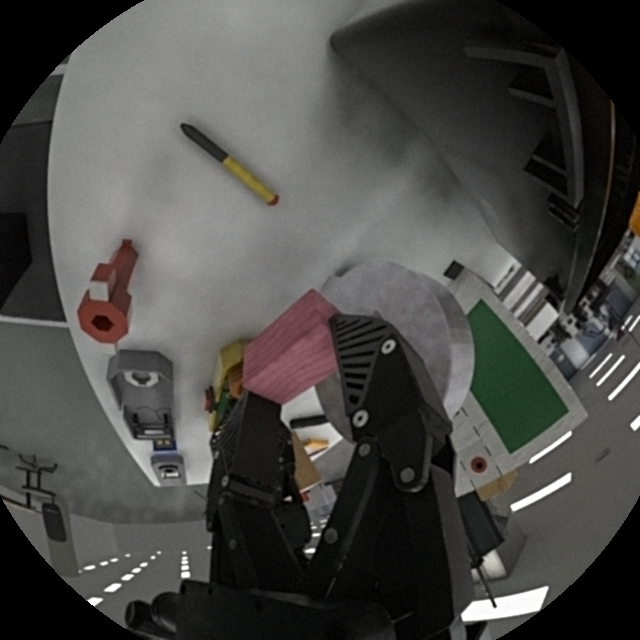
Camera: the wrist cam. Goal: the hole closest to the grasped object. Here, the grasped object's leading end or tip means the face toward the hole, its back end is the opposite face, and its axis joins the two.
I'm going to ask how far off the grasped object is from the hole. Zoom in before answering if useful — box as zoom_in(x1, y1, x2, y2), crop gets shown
zoom_in(250, 250, 480, 480)
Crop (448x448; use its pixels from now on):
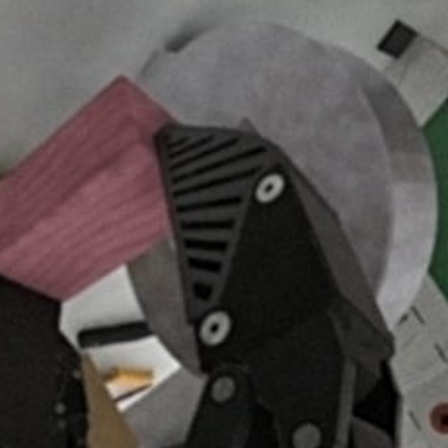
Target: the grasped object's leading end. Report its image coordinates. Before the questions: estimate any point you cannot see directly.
[127, 219]
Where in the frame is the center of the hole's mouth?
[219, 209]
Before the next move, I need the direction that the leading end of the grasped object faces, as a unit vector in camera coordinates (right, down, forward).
[0.66, 0.51, 0.56]
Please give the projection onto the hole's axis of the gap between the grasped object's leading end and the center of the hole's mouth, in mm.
40.9 mm
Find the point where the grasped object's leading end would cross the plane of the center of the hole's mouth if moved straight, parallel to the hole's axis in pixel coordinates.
[217, 216]
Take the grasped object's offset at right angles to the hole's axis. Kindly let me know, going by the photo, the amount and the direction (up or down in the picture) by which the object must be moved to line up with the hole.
Up, 2.6 mm
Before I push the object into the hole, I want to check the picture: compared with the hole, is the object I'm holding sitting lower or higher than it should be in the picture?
lower
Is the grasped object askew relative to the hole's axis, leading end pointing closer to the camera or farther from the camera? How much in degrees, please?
farther, 10 degrees
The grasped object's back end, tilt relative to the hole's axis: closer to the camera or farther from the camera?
closer
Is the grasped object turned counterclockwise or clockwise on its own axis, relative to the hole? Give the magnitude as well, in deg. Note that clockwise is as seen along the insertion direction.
0 degrees
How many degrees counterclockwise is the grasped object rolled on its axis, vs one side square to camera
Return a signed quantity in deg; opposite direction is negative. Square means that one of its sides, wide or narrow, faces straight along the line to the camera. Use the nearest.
-34
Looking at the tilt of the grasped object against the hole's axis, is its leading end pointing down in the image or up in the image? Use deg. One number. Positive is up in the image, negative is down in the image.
-25
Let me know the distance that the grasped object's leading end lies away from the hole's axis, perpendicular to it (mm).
3.0 mm
